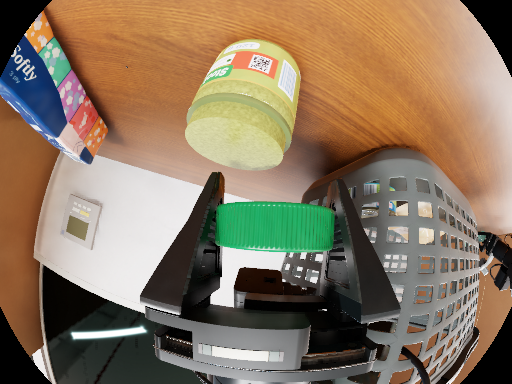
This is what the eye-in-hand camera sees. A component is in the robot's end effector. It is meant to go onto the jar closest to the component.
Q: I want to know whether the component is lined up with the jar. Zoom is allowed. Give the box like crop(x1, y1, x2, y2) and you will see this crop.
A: crop(140, 40, 410, 310)
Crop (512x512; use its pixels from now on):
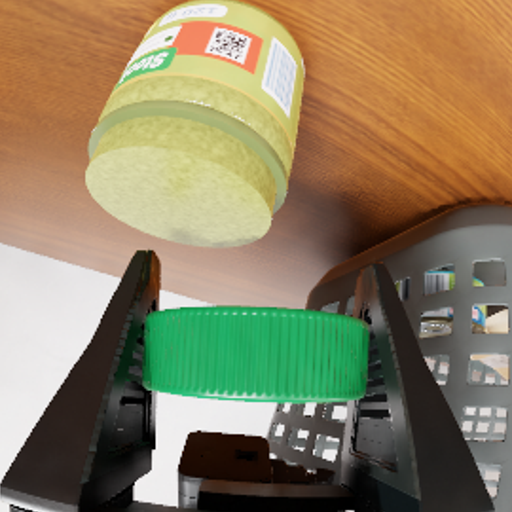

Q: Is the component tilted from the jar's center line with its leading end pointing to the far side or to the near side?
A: near side

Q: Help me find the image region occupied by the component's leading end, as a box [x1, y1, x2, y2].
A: [145, 305, 368, 337]

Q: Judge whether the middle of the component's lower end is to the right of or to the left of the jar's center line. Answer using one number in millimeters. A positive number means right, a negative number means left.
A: 32.0

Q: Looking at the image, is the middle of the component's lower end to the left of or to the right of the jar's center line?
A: right

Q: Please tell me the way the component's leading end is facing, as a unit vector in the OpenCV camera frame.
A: [0.06, -0.97, 0.22]

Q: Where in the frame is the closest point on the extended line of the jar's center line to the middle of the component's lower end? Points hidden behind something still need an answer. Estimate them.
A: (150, 297)

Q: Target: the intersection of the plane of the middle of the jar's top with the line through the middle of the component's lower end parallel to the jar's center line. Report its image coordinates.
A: (272, 239)

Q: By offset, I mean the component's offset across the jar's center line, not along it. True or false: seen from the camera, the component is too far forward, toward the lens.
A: False

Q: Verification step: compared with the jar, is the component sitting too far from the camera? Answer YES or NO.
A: YES

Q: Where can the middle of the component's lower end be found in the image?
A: (256, 326)

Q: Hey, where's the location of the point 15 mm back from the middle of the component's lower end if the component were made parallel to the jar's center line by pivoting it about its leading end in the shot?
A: (247, 375)

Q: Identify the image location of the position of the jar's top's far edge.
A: (177, 244)

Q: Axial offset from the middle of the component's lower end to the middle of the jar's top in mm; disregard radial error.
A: 29.0 mm

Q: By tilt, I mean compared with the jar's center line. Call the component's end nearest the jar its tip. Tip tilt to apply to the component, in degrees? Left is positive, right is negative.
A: -8.6°

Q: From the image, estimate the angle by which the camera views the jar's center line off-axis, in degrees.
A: 63.3

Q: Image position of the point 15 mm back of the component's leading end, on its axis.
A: (254, 376)

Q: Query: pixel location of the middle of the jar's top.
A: (175, 207)

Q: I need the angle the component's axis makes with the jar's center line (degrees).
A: 9.1
